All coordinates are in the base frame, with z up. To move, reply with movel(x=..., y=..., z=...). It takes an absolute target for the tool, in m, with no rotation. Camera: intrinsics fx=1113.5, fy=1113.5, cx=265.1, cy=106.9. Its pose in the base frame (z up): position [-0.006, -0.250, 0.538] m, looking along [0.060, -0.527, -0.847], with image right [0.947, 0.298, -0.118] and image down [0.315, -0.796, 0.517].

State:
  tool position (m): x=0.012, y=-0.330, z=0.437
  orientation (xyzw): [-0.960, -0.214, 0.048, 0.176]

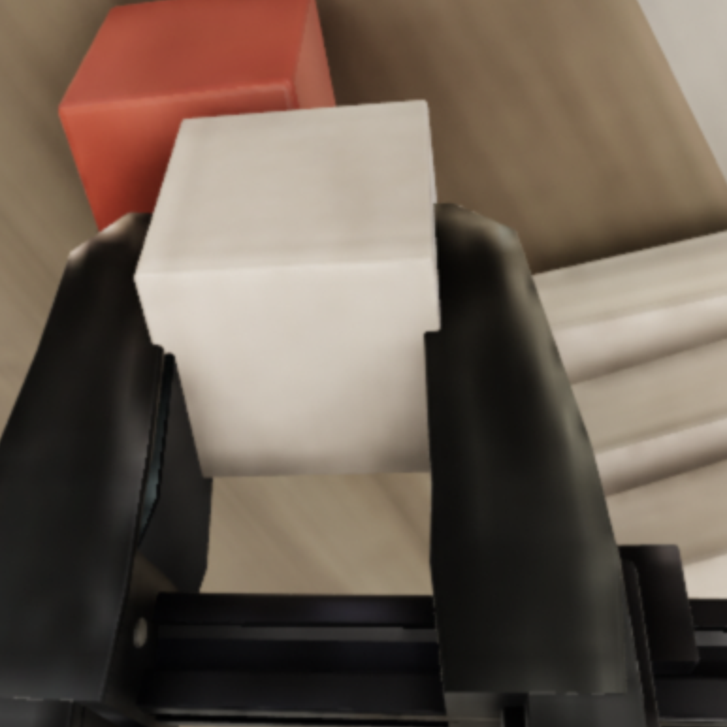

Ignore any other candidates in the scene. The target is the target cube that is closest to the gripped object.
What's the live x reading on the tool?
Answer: 0.012 m
